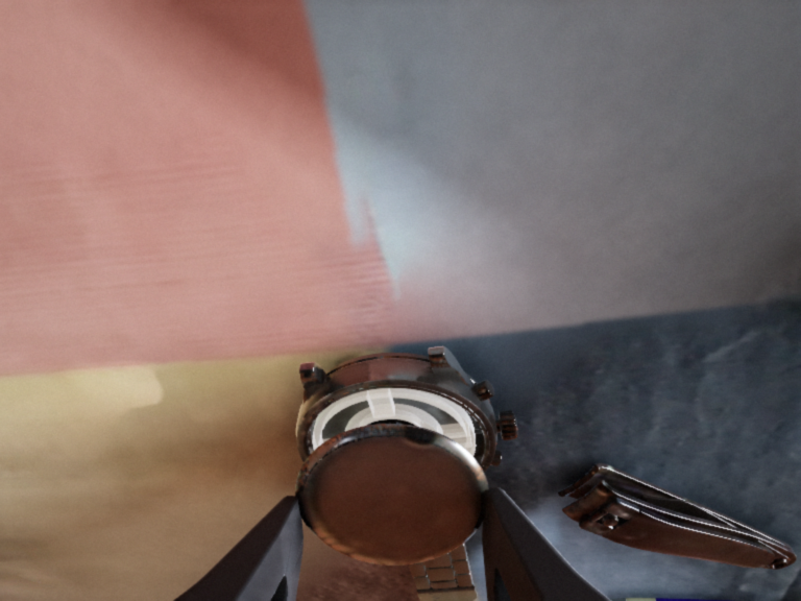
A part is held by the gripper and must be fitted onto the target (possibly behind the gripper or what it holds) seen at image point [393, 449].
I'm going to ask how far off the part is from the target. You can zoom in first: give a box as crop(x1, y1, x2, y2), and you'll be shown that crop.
crop(270, 301, 570, 601)
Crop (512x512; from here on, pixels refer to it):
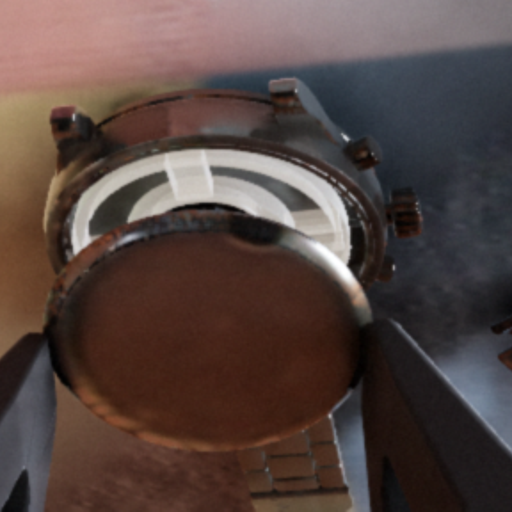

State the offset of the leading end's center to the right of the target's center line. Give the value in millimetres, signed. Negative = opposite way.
0.1

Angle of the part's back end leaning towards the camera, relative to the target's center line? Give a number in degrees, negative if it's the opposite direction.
11

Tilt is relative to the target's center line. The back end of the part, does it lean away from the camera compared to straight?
No

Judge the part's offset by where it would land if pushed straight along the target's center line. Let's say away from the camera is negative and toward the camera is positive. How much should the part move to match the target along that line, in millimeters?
+1.0 mm

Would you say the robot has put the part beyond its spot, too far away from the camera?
Yes
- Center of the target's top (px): x=210, y=253
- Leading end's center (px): x=208, y=332
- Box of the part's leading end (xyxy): [46, 205, 371, 440]
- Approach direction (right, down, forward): [0.02, -0.61, 0.79]
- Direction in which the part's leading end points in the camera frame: [0.02, -0.46, 0.89]
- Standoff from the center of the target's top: 10.6 mm
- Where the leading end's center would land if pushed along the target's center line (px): x=210, y=258
